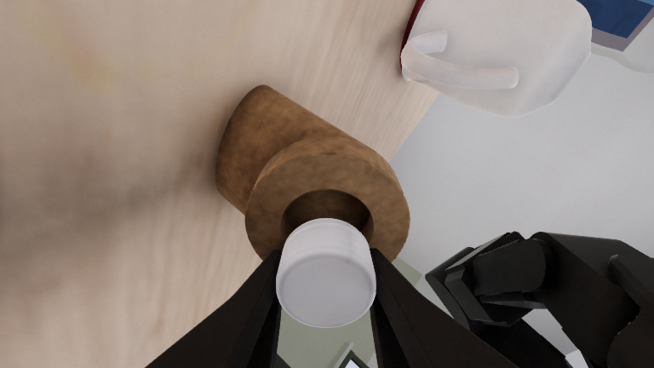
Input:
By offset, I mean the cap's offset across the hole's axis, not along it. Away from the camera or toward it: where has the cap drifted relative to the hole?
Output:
Away from it
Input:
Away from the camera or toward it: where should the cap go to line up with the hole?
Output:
Toward it
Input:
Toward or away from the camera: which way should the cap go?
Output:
Toward the camera
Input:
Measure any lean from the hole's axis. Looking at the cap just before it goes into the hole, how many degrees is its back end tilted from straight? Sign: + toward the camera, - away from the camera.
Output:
+6°
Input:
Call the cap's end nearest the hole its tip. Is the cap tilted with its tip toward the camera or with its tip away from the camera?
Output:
It's tilted 6° with its tip away from the camera.
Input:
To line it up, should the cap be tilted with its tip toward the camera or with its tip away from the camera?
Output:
Tilt it 6° with its tip toward the camera.
